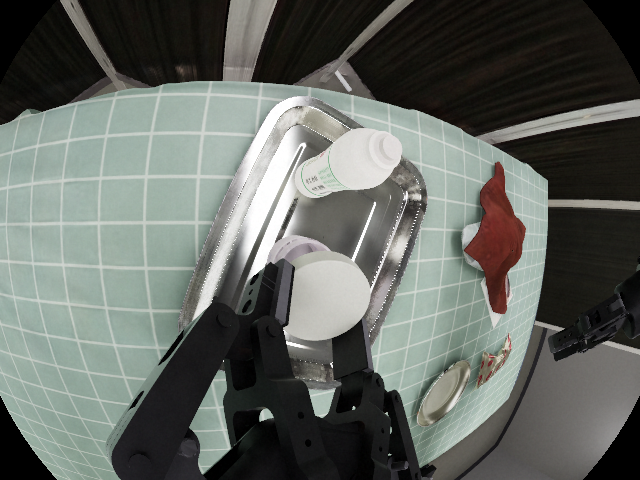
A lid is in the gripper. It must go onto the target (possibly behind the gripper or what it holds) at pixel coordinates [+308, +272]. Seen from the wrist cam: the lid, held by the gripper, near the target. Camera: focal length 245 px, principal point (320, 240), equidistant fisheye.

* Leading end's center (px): (319, 293)
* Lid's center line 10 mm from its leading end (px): (323, 303)
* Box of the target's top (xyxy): [277, 240, 337, 302]
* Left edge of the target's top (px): (277, 274)
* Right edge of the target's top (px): (337, 269)
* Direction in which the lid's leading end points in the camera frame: [-0.21, -0.37, 0.90]
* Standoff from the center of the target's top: 39 mm
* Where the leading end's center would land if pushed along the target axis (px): (299, 277)
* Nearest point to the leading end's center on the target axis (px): (330, 285)

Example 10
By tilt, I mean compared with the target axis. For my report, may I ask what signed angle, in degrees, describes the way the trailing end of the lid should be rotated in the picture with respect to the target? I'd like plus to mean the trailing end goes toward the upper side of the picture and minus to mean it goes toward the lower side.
+17°

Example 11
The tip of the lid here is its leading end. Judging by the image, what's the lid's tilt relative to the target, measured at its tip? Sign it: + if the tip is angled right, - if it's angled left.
8°

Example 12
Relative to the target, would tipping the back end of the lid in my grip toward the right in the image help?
Yes

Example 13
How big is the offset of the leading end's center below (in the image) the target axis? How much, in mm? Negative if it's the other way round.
4

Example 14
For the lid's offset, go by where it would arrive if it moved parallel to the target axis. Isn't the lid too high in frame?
No
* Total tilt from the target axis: 19°
